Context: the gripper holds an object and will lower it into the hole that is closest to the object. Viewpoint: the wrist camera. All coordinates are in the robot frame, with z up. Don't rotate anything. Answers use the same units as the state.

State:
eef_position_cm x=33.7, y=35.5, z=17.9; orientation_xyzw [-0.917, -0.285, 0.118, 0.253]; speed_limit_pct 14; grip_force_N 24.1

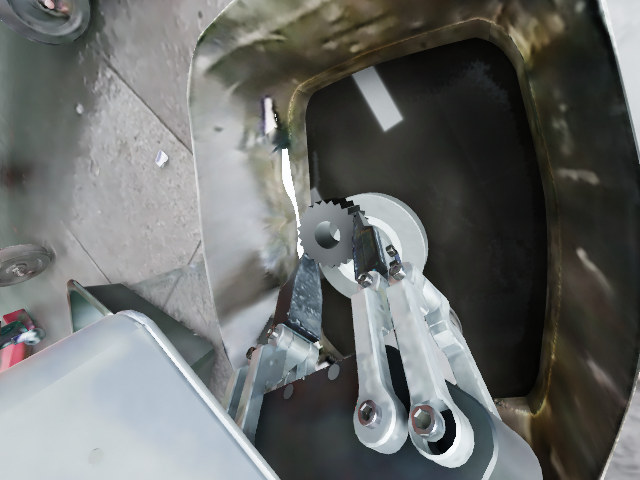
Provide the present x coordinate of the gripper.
33.7 cm

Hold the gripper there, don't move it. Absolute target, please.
x=33.7, y=35.5, z=17.9
